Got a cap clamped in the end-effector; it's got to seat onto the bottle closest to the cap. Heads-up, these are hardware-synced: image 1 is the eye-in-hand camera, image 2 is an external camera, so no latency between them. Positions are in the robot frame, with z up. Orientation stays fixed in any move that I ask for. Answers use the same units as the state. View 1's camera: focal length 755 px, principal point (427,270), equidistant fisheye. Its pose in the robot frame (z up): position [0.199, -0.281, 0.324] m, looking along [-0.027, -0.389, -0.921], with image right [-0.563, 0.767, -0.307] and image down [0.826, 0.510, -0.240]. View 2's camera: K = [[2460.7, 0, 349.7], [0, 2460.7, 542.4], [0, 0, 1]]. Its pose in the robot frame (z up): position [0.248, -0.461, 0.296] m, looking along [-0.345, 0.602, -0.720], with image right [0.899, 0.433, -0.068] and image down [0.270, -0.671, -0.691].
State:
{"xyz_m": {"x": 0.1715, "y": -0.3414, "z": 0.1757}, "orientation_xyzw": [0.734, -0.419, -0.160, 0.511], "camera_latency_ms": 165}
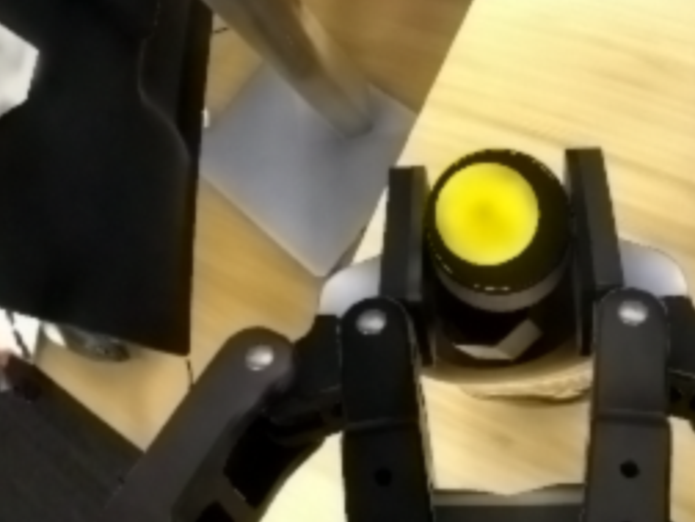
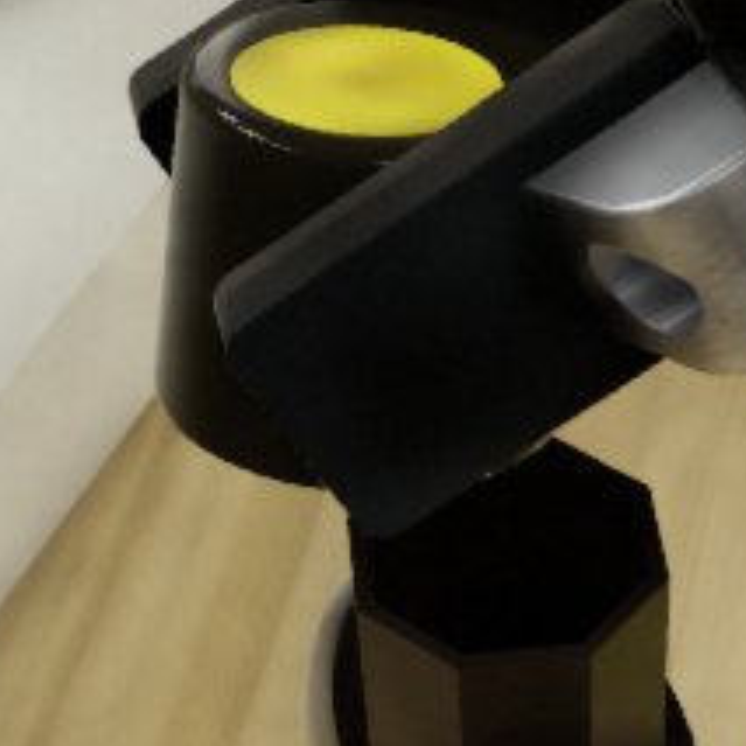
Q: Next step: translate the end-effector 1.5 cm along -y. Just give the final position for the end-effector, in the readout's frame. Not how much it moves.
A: {"x": 0.1715, "y": -0.3564, "z": 0.1757}
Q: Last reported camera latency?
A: 165 ms
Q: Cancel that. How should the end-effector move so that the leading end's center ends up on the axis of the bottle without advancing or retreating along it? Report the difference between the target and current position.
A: {"x": 0.0125, "y": -0.0011, "z": 0.0000}
